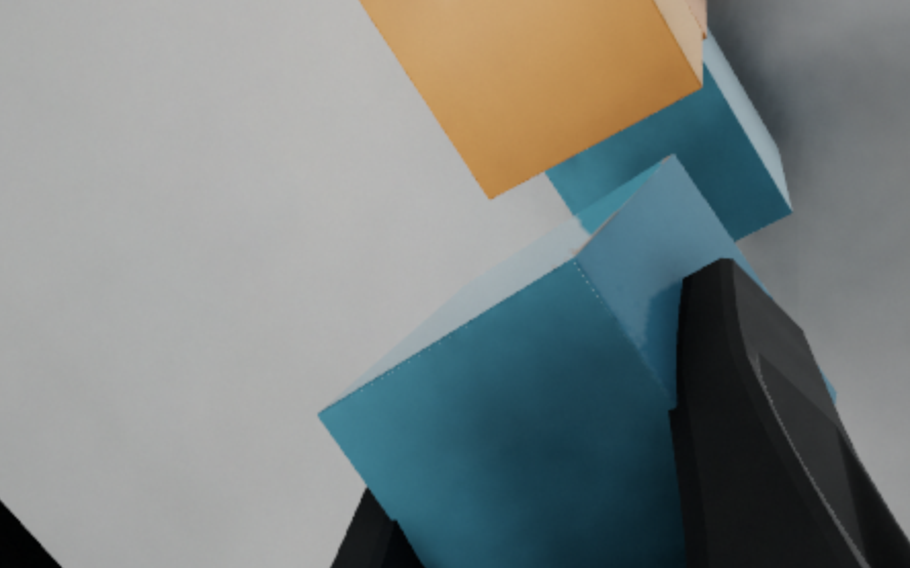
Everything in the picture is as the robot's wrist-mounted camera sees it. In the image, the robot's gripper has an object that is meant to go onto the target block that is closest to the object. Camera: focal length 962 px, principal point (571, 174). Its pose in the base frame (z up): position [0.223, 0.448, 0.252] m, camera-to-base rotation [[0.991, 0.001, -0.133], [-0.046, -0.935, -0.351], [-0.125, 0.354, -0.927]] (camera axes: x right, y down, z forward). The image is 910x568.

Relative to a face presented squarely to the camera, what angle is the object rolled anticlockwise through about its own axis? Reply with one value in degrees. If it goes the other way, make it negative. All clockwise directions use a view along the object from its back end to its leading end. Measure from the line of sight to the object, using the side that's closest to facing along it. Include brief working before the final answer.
Across its leading end, its midline runs from (563, 222) to (718, 447)
Square to the camera, that would run from (527, 260) to (760, 414)
So it's rolled about 25° clockwise
So: -25
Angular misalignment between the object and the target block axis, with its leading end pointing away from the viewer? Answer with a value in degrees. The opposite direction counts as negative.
3
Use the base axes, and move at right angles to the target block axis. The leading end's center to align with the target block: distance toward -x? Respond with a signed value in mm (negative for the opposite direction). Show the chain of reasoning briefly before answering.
Move to the right ≈ -0.1 mm, along [0.99, -0.12, 0.00]
Move away from the viewer ≈ -0.4 mm, along [-0.12, -0.99, 0.00]
x: -0.1 × 0.99 + -0.4 × -0.12 = -0.1 mm
So: 0.1
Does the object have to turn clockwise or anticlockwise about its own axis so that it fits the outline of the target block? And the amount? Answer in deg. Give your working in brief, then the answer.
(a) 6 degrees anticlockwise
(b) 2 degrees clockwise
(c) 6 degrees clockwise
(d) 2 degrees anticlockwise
Across its leading end, its midline runs from (563, 222) to (718, 447)
Matched to the target block, that would run from (573, 216) to (707, 452)
So it's rolled about 6° anticlockwise
So: c
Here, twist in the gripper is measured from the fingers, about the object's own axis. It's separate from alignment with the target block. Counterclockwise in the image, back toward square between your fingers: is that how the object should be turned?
No
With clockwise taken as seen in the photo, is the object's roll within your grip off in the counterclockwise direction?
Yes
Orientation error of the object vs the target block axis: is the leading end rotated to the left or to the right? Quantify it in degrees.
right, 13 degrees
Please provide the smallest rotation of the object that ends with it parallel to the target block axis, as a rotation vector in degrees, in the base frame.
[4, 13, 0]
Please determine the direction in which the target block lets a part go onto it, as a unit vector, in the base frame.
[0.00, 0.00, -1.00]
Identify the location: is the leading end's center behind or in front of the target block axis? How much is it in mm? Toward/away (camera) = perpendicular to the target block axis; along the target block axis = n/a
behind, 0.4 mm
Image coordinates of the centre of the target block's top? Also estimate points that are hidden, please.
(658, 178)
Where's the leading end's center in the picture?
(641, 335)
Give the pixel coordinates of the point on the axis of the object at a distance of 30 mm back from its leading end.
(570, 446)
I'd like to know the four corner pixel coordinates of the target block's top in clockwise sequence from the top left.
(524, 144), (696, 46), (794, 214), (625, 297)
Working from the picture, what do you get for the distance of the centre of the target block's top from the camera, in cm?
19.8 cm
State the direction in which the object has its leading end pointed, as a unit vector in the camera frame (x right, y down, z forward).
[0.34, -0.28, 0.90]
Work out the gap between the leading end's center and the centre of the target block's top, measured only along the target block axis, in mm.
62.3 mm
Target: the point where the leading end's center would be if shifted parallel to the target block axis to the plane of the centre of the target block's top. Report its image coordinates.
(659, 180)
